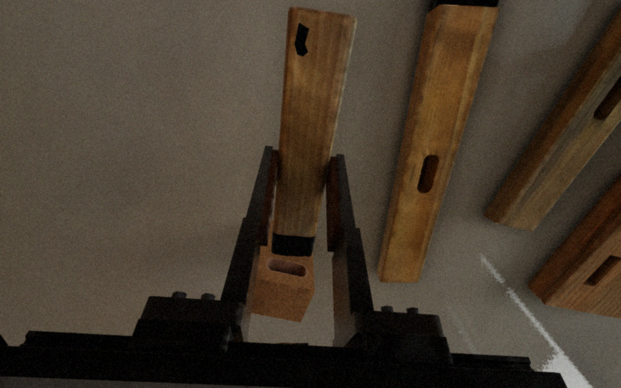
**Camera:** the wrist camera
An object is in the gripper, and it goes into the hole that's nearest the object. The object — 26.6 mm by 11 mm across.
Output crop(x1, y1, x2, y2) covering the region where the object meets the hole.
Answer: crop(150, 70, 400, 320)
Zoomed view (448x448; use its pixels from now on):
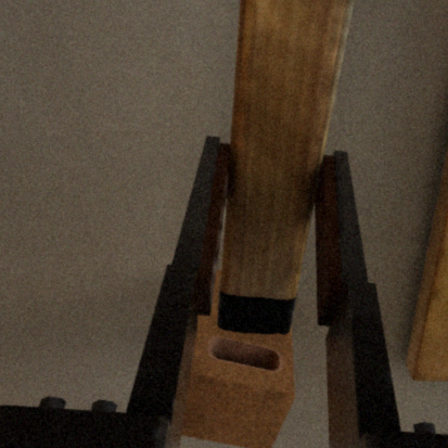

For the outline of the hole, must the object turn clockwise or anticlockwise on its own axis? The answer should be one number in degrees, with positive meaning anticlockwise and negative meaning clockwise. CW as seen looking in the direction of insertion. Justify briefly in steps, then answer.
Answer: Across its leading end, its midline runs from (217, 321) to (290, 326)
Matched to the hole, that would run from (217, 320) to (290, 327)
So it's rolled about 1° anticlockwise
Answer: -1

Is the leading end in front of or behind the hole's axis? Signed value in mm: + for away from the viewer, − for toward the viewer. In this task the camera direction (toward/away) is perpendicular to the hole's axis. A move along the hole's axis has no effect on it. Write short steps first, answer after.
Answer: Leading end at (254, 324), hole at (245, 353)
Gap along the axis ≈ 20.3 mm
Pushed straight in, it lands at (239, 364)
Its miss has a component of 11.8 px toward the viewer
Scale that way ≈ 1.81 px/mm
Offset = 11.8 / 1.81 = 6.5 mm
Answer: -6.5

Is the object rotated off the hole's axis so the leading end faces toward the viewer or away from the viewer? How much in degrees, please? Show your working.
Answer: If it were straight, the object would be seen about 52° from end-on
It's seen about 42° from end-on
Its rear end leans 52 - 42 = 10° toward the viewer, so its leading end points away from the viewer
Answer: Away, 10°

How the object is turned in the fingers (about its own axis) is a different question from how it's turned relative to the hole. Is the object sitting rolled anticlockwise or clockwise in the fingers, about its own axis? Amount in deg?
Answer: 0°

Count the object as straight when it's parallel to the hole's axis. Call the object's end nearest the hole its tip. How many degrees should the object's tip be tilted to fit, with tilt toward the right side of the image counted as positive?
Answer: -9°

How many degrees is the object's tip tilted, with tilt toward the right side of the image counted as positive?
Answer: 9°
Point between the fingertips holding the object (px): (274, 167)
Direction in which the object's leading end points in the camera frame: [-0.13, 0.80, 0.59]
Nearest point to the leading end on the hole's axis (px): (260, 314)
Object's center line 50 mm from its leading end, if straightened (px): (297, 206)
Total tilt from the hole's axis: 14°
